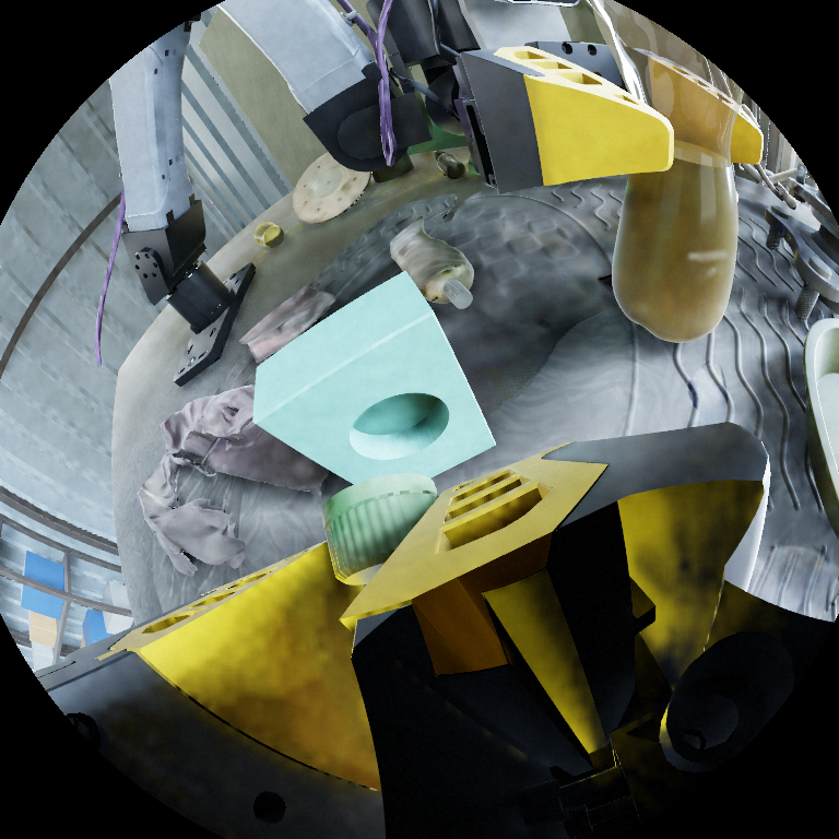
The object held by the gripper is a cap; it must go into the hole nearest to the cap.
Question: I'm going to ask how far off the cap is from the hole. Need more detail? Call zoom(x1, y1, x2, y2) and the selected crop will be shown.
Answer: zoom(210, 350, 520, 660)
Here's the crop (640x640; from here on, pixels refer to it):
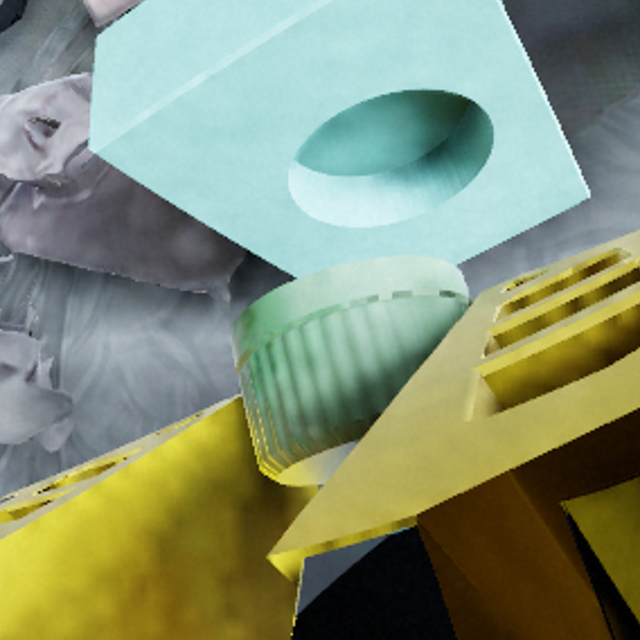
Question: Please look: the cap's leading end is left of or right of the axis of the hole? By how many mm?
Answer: 11.3 mm left
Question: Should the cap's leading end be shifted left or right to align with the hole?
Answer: Right
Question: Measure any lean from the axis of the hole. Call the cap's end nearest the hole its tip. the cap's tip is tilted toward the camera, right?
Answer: yes
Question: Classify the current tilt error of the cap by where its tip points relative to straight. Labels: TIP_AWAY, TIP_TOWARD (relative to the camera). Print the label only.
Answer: TIP_TOWARD
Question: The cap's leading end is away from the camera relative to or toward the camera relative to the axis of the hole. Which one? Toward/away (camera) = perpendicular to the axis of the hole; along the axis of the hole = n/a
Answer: Toward
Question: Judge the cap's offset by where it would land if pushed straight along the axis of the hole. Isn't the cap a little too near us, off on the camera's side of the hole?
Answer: Yes
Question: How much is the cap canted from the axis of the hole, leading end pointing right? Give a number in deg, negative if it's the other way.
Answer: -1
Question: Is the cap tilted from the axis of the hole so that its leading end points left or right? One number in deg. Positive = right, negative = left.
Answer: -1
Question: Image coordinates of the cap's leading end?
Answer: [349, 317]
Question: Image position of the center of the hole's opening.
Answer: [394, 165]
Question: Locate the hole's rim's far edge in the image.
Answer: [405, 219]
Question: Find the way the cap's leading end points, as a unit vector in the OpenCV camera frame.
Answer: [-0.32, -0.77, 0.55]
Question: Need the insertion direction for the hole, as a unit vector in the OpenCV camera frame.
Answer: [-0.30, -0.75, 0.59]
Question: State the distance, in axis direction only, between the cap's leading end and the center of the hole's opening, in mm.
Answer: 22.0
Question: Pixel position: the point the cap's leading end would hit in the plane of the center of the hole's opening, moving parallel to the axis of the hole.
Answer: [312, 173]
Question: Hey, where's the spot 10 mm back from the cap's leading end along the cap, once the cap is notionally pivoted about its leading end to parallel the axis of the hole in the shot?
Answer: [371, 394]
